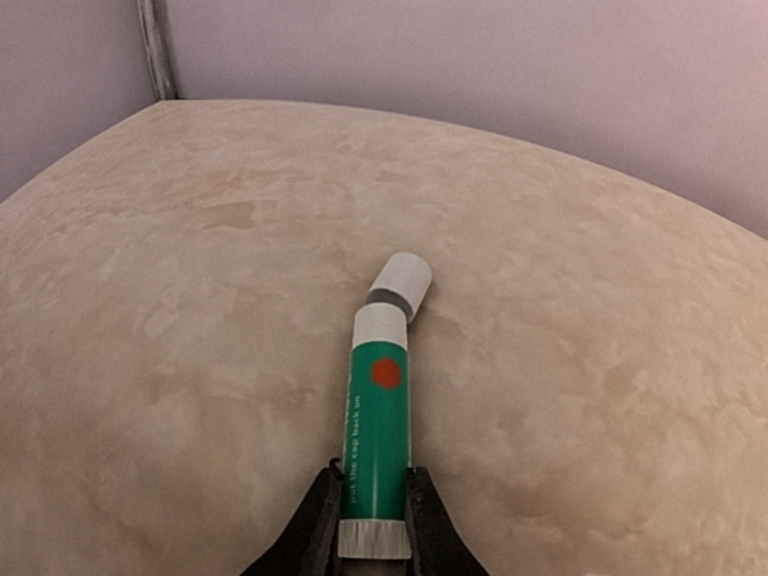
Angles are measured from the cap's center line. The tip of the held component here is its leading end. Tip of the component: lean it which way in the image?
Right
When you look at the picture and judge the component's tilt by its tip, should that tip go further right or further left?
The tip should go further right.
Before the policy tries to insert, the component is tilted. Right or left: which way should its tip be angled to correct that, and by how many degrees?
Right, 22 degrees
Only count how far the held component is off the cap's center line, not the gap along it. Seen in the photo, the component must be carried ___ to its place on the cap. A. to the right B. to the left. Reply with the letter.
A
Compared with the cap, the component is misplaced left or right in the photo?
Left
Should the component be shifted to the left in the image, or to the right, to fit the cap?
It should be shifted to the right.
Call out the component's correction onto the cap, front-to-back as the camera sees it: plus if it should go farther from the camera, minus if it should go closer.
+1.7 mm
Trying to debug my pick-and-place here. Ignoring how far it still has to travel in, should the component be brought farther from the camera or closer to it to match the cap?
Farther
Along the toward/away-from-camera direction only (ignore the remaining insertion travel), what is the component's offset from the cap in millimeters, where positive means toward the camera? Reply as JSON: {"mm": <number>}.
{"mm": 1.7}
